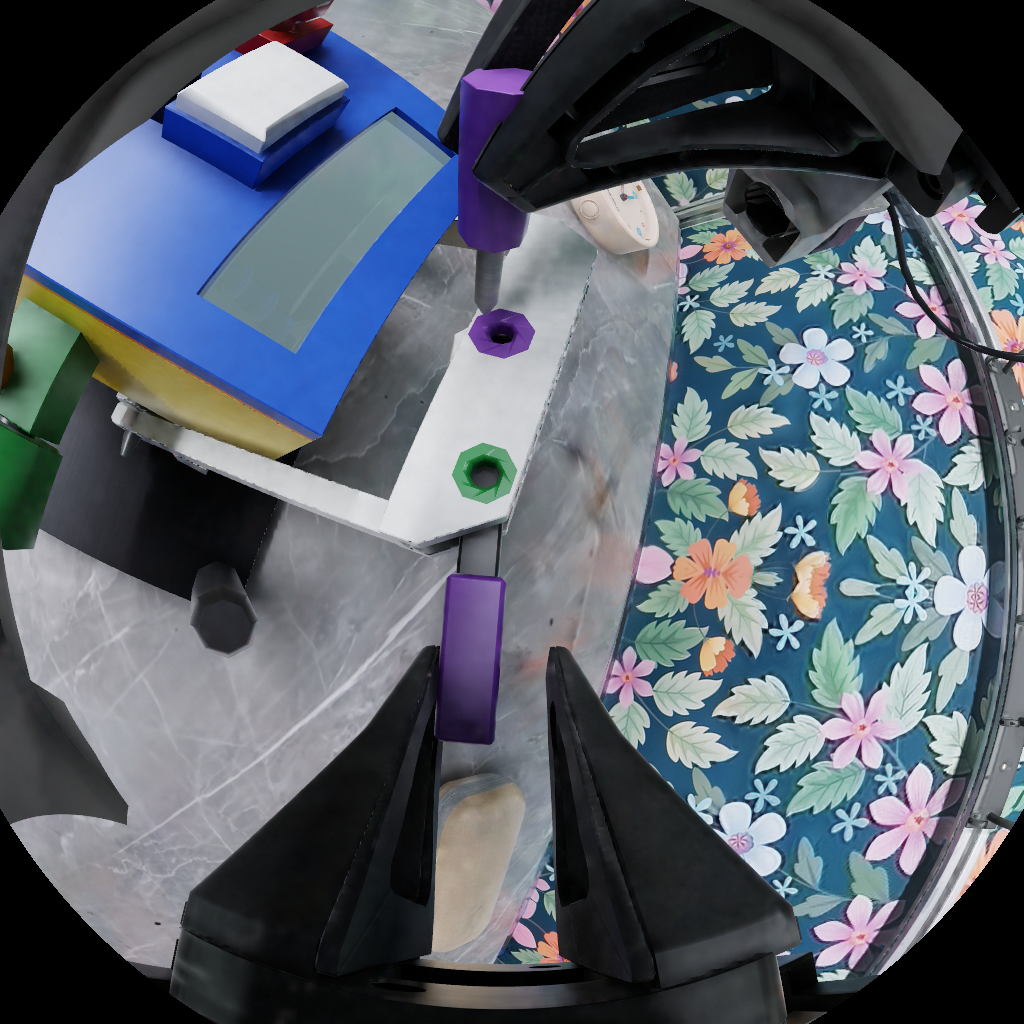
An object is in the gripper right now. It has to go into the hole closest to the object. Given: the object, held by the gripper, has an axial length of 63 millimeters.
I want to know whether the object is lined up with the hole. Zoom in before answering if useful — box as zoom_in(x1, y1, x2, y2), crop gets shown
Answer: zoom_in(420, 210, 570, 360)
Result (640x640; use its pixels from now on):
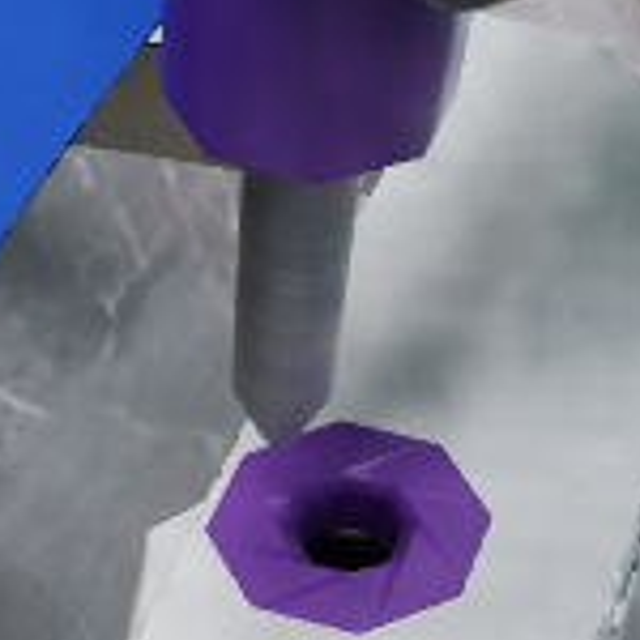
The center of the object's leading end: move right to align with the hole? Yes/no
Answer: Yes
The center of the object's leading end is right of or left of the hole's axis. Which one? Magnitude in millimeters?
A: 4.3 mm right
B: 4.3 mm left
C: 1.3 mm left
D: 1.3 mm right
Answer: B
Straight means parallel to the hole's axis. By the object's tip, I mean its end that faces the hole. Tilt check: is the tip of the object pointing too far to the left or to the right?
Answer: left
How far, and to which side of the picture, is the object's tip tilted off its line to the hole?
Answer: 4.4° to the left
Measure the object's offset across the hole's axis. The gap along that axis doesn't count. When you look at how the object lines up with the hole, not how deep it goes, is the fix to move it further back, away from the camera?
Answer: No
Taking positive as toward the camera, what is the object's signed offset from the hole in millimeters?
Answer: -1.6 mm
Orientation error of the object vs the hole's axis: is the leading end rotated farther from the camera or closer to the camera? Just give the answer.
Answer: Farther
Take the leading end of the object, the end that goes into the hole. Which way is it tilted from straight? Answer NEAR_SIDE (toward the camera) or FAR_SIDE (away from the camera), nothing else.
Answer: FAR_SIDE
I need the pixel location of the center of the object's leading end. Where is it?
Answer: [278, 431]
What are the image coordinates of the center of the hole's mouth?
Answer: [349, 522]
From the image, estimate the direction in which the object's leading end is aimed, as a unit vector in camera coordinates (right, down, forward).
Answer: [-0.10, 0.16, 0.98]
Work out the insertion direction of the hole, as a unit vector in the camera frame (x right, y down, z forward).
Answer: [-0.02, 0.25, 0.97]
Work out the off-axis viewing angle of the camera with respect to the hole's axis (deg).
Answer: 39.8°
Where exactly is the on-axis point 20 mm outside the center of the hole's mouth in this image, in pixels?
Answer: [351, 297]
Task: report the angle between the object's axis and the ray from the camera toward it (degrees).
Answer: 37.6°
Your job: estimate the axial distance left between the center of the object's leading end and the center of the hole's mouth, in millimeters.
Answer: 7.2 mm
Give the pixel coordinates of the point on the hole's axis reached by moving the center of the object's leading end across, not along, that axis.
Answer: [349, 448]
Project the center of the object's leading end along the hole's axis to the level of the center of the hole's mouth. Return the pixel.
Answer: [282, 505]
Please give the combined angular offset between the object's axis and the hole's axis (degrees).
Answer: 6.9°
